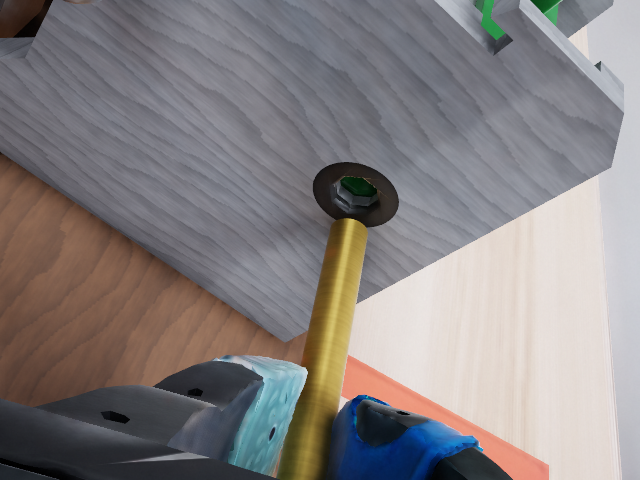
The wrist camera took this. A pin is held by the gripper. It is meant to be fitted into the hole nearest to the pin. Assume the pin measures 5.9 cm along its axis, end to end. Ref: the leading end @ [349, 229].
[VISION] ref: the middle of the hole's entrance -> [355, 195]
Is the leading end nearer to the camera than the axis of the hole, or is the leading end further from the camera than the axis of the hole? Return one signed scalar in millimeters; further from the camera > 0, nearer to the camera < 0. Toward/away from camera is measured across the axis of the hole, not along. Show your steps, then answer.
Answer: Leading end at [349, 229], hole at [355, 195]
Gap along the axis ≈ 2.2 mm
Pushed straight in, it lands at [352, 222]
Its miss has a component of 26.0 px further from the camera
Scale that way ≈ 3.31 px/mm
Offset = 26.0 / 3.31 = 7.9 mm
So: 7.9
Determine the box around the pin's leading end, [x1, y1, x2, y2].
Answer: [330, 216, 368, 242]
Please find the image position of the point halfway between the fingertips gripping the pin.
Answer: [310, 399]
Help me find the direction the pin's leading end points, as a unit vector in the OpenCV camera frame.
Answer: [0.17, -0.74, 0.65]
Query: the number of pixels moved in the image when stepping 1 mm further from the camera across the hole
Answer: 3.5
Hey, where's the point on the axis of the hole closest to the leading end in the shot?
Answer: [352, 203]
